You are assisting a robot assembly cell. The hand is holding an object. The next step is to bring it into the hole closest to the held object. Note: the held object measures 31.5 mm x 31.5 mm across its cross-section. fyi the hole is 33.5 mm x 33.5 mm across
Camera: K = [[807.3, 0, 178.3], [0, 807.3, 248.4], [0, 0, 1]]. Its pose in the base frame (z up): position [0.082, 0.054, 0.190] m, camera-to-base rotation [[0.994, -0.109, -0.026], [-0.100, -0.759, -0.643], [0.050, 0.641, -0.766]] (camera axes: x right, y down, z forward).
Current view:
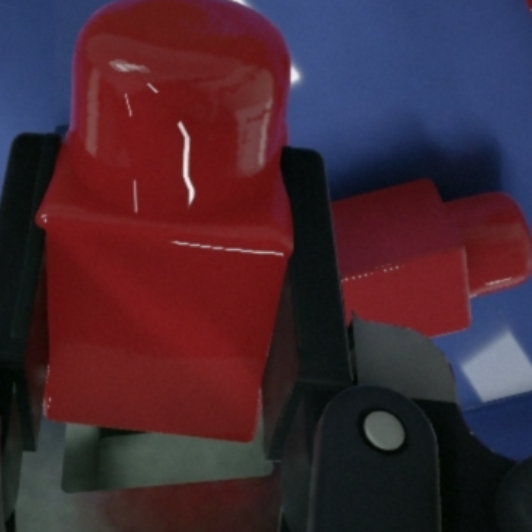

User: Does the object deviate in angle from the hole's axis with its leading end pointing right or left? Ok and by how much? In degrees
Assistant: 10 deg left

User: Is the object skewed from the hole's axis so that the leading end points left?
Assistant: yes

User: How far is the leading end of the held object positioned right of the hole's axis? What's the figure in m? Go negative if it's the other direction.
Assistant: 0.0004

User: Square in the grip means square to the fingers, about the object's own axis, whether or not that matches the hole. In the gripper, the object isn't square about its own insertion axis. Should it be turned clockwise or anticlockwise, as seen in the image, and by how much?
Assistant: anticlockwise, 5°

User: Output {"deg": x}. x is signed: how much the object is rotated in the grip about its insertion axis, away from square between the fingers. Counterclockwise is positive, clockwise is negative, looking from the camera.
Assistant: {"deg": -5}

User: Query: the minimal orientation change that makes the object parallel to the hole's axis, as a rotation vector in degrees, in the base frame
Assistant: [1, 0, 10]

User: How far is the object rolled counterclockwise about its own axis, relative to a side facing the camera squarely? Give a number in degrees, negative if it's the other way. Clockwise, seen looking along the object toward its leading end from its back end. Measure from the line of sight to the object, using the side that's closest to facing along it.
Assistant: -2

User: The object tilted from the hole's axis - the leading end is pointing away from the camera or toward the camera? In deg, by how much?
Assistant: 0 deg

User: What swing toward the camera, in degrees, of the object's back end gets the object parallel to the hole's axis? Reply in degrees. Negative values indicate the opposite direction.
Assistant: 0

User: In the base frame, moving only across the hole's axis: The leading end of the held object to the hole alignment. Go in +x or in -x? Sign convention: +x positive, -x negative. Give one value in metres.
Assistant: -0.0005

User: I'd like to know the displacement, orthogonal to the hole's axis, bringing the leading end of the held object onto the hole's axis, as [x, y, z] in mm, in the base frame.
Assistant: [-0.5, 0.0, -0.2]

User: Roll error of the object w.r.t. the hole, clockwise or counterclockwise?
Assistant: clockwise

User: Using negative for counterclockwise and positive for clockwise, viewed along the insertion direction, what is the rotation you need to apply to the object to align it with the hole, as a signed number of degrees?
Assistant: -7°
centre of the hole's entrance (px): (164, 399)
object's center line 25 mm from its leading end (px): (169, 233)
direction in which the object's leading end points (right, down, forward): [-0.07, 0.78, 0.63]
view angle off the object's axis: 44 deg
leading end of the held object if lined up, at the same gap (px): (156, 354)
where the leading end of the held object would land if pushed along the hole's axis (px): (167, 400)
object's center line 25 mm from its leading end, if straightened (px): (139, 236)
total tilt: 10 deg
